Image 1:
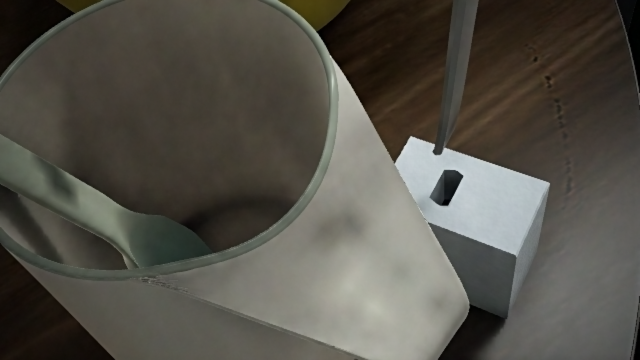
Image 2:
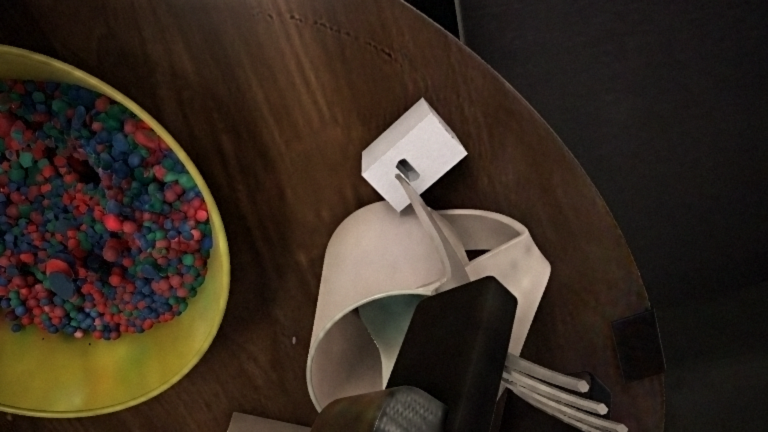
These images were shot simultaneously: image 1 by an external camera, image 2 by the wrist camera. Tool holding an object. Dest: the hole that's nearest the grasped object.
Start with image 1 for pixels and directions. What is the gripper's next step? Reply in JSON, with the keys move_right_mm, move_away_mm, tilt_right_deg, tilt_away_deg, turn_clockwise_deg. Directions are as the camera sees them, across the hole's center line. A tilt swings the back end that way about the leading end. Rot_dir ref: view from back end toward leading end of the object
{"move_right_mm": 0.8, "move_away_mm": -3.2, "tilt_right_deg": -5, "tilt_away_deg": 4, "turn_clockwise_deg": 0}

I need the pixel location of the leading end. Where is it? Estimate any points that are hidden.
(443, 142)

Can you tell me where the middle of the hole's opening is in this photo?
(446, 187)

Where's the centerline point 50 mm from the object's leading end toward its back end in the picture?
(462, 11)

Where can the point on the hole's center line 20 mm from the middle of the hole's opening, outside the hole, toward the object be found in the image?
(446, 144)

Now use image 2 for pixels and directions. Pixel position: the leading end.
(403, 181)

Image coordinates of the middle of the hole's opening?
(407, 170)

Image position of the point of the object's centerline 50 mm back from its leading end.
(426, 220)

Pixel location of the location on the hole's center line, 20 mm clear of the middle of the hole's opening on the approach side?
(411, 185)

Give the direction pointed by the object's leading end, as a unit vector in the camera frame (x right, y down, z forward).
[-0.13, -0.33, 0.93]

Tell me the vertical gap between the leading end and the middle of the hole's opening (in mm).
17 mm

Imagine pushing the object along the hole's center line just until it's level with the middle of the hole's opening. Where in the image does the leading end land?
(400, 169)

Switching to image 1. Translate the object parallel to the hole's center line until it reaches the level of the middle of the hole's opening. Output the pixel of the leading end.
(443, 177)

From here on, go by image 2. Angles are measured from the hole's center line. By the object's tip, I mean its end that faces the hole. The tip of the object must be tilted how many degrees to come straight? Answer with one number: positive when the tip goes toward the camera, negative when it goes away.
+2°

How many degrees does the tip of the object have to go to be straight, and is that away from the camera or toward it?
2°, toward the camera
